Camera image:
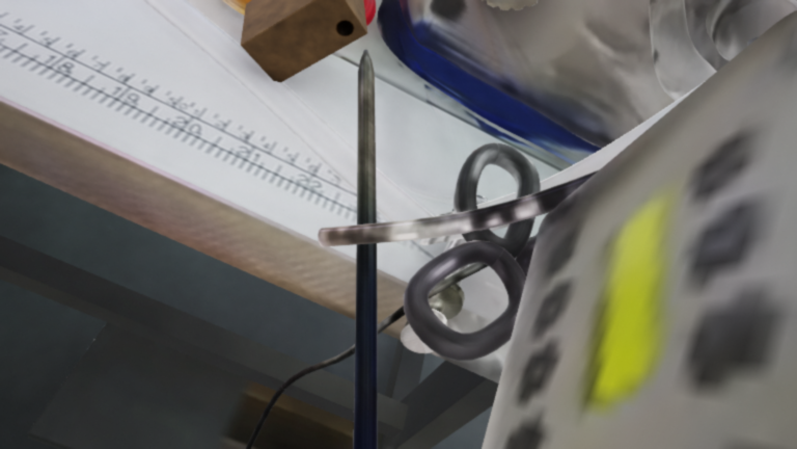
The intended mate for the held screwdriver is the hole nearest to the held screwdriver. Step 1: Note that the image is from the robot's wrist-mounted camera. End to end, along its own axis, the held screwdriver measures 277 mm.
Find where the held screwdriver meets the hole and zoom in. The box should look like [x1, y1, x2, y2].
[290, 0, 430, 140]
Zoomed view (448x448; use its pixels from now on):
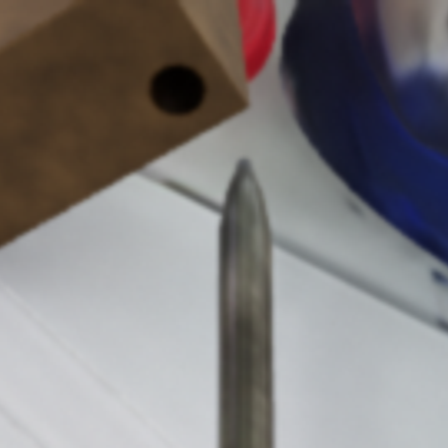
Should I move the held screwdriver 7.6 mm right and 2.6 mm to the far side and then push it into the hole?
Not yet. That move goes the wrong way. Swing the held screwdriver's back end 5 degrees right and 9 degrees to the near side, pivoting on its leading end. Move the held screwdriver 7.6 mm left and 2.6 mm to the far side. Then slide it straight in.
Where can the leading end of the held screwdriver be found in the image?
[244, 161]
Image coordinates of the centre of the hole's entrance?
[177, 90]
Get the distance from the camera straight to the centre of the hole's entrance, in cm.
24.1 cm
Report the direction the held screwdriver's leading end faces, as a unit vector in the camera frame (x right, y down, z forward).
[-0.02, -0.87, 0.48]
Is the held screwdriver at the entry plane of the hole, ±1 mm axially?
no
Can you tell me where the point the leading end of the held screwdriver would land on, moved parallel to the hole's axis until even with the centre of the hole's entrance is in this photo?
[233, 67]
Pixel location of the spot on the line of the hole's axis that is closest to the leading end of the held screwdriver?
[185, 184]
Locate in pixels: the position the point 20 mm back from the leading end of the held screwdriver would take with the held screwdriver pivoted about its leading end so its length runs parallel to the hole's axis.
[256, 261]
